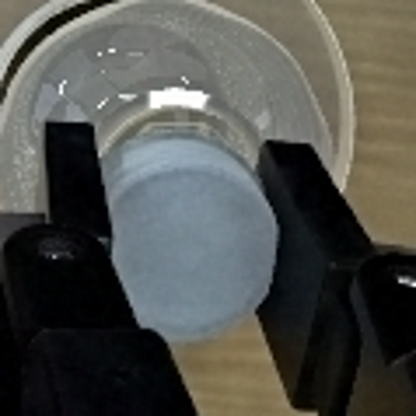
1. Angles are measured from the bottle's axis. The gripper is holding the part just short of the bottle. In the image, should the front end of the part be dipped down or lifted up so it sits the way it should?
down

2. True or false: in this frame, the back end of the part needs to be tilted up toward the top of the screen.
True

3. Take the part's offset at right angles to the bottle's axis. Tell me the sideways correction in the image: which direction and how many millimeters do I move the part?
Right, 2.2 mm

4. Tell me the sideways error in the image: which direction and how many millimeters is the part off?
Left, 2.2 mm

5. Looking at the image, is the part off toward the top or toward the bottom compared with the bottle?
It's off toward the bottom of the image.

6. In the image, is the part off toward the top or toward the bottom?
Bottom

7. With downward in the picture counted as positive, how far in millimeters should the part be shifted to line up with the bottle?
-4.0 mm

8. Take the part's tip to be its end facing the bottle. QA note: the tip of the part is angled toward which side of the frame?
Left

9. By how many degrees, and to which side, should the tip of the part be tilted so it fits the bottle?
5° to the right
